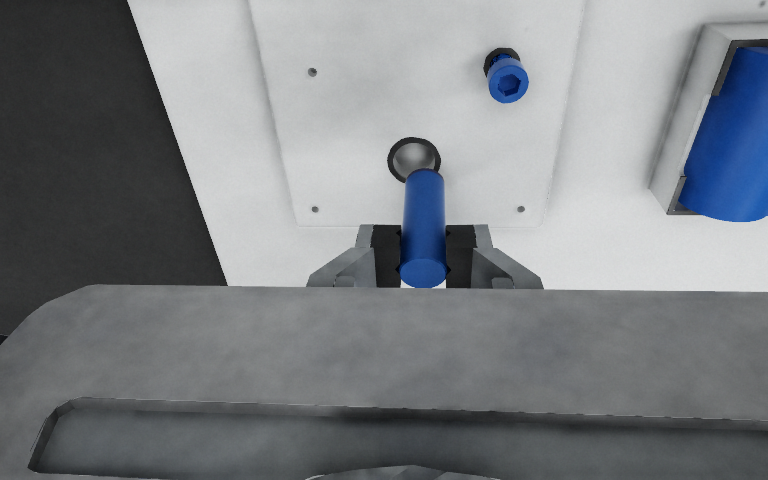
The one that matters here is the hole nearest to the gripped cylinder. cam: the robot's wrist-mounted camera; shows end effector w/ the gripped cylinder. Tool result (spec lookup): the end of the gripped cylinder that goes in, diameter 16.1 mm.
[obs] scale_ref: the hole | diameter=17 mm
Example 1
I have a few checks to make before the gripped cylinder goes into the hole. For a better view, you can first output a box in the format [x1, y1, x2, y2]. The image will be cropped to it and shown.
[280, 90, 500, 310]
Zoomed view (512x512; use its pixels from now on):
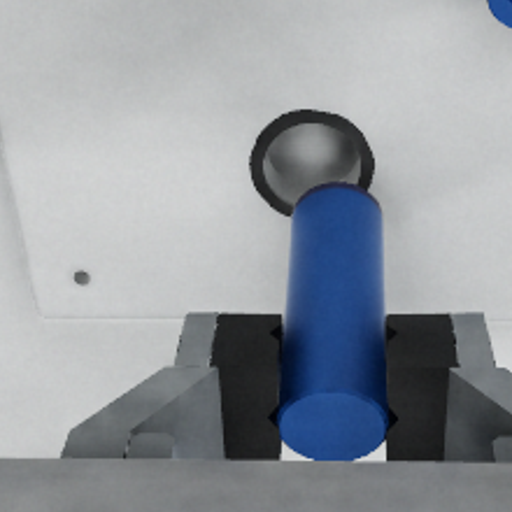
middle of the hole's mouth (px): (312,167)
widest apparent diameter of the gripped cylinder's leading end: 91 px
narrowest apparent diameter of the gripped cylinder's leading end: 74 px
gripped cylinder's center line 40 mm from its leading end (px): (333,377)
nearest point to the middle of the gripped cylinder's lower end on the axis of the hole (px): (311,181)
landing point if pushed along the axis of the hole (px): (337,203)
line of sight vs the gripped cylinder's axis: 36.2 degrees
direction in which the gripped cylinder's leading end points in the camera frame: [0.08, -0.68, 0.73]

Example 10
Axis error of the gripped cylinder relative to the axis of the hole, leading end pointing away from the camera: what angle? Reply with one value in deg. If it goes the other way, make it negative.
-5.3

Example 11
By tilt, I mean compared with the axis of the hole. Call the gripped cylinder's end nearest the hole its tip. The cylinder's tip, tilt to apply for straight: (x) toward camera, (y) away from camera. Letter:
y
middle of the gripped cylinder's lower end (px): (337,218)

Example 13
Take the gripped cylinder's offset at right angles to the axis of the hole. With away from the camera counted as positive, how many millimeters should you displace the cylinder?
-7.1 mm

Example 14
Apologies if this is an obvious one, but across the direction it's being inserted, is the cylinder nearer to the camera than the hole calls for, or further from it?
further
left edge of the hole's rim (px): (263,166)
